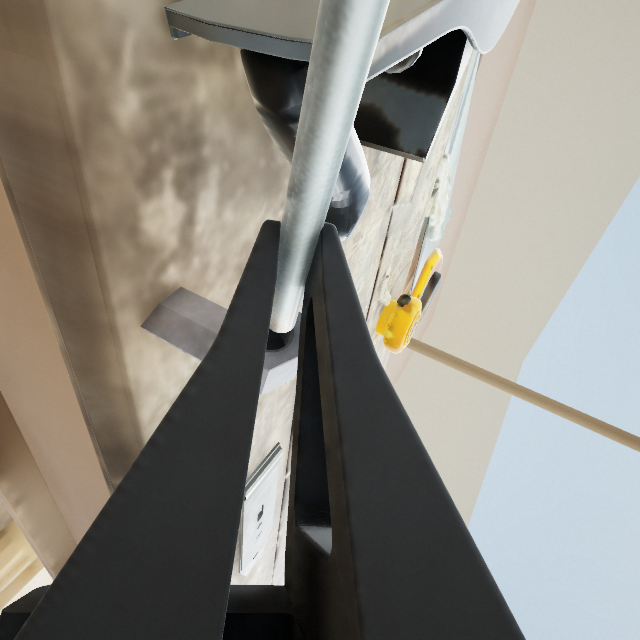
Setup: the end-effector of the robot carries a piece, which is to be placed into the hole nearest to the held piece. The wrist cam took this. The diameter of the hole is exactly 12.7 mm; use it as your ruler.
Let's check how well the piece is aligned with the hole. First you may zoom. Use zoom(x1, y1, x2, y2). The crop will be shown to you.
zoom(210, 240, 350, 380)
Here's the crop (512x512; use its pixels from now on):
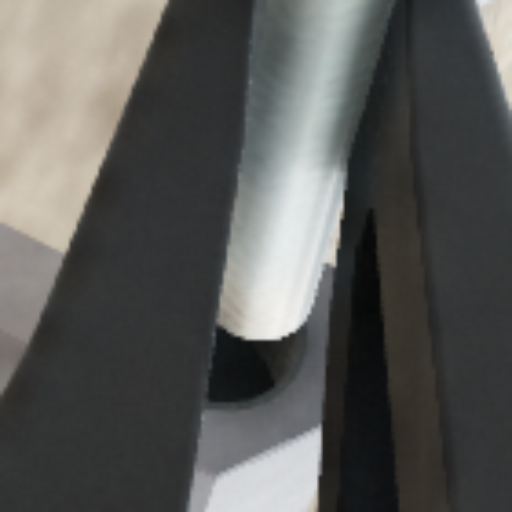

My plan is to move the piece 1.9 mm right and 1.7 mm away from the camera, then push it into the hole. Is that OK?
No. That move goes the wrong way. Swing the piece's tail end 2 degrees right and 3 degrees toward the camera, pivoting on its leading end. Move the piece 1.9 mm left and 1.7 mm away from the camera. Then slide it straight in.
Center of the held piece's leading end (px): [256, 297]
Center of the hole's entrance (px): [221, 331]
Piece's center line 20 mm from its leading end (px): [294, 138]
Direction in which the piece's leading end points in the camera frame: [-0.20, 0.52, 0.83]
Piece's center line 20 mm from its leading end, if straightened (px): [300, 154]
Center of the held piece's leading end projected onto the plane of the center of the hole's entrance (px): [238, 355]
